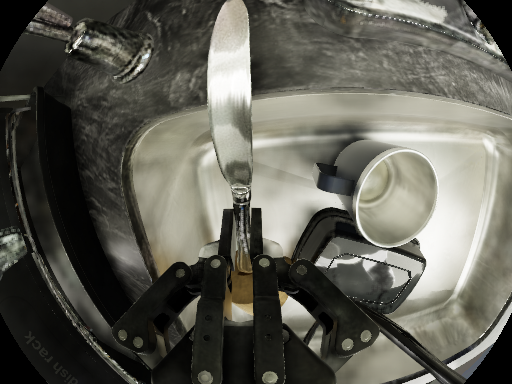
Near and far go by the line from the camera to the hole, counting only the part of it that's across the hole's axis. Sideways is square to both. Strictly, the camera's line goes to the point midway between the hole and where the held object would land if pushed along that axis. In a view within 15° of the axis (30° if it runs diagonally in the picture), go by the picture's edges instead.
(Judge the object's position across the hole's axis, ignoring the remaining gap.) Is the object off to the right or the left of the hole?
It's off to the right.
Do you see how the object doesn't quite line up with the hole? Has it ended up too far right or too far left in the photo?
It's ended up too far right.
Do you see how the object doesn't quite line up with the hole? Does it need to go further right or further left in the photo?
It needs to go further left.
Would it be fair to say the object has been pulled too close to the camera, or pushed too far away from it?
pulled
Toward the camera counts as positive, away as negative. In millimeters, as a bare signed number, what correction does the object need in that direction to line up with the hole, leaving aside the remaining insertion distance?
-2.9
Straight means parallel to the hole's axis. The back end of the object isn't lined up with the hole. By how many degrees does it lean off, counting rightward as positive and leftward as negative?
+13°
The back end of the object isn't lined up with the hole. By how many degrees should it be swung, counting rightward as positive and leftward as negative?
-13°
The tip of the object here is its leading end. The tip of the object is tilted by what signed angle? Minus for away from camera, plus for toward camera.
-16°
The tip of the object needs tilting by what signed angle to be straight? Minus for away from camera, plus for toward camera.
+16°
